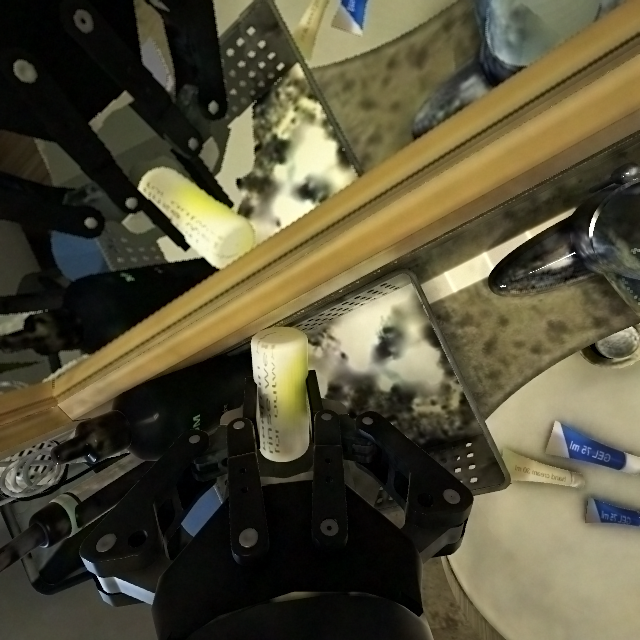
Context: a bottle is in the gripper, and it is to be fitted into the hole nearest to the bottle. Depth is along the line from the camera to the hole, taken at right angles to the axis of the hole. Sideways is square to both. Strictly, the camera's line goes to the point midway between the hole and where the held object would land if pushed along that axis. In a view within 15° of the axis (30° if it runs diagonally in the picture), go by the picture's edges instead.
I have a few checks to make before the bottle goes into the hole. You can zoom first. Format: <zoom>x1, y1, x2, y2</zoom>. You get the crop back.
<zoom>130, 280, 410, 560</zoom>
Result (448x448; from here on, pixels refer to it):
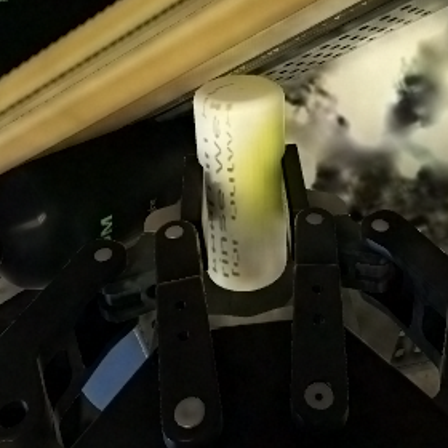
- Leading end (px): x=247, y=268
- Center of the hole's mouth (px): x=263, y=291
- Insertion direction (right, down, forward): [0.44, 0.85, 0.29]
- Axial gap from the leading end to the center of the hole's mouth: 14.7 mm
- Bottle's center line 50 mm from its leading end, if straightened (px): x=184, y=167
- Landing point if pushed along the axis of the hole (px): x=264, y=295
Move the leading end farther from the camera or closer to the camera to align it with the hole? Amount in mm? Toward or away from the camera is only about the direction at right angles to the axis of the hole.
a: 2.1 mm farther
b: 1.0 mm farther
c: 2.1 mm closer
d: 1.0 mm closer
a
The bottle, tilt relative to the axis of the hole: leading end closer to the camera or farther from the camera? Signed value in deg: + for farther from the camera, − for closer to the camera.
13
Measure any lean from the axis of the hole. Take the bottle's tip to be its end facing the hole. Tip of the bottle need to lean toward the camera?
Yes
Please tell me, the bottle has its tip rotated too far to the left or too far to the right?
Too far to the left.
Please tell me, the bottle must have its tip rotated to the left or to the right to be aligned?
To the right.
